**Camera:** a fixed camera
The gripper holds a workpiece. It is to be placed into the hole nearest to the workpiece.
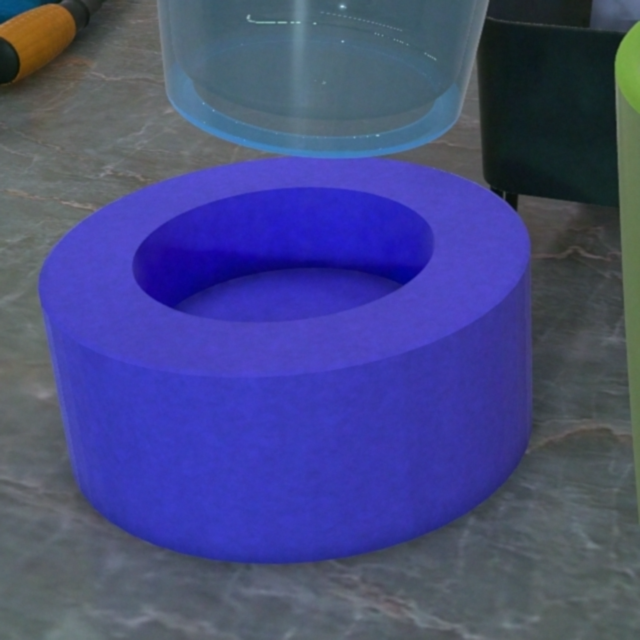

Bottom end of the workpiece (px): [313, 97]
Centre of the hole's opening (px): [283, 248]
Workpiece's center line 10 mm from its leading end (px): [317, 54]
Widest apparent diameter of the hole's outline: 304 px
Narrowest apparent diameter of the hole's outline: 132 px
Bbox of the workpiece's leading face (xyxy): [166, 43, 460, 161]
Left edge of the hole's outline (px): [132, 262]
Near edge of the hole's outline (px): [287, 321]
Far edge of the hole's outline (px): [279, 188]
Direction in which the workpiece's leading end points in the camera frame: [-0.07, 0.85, 0.52]
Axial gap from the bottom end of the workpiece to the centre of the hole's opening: 38 mm
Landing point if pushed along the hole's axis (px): [326, 256]
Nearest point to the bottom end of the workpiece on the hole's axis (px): [267, 92]
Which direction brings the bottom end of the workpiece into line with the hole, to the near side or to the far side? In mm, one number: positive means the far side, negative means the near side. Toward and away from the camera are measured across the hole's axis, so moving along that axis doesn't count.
+6
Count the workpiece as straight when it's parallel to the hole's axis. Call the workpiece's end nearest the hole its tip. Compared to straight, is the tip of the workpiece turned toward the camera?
No
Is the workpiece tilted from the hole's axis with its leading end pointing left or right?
Left
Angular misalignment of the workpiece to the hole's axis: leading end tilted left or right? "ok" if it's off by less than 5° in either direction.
Left
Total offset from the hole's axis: 11 mm
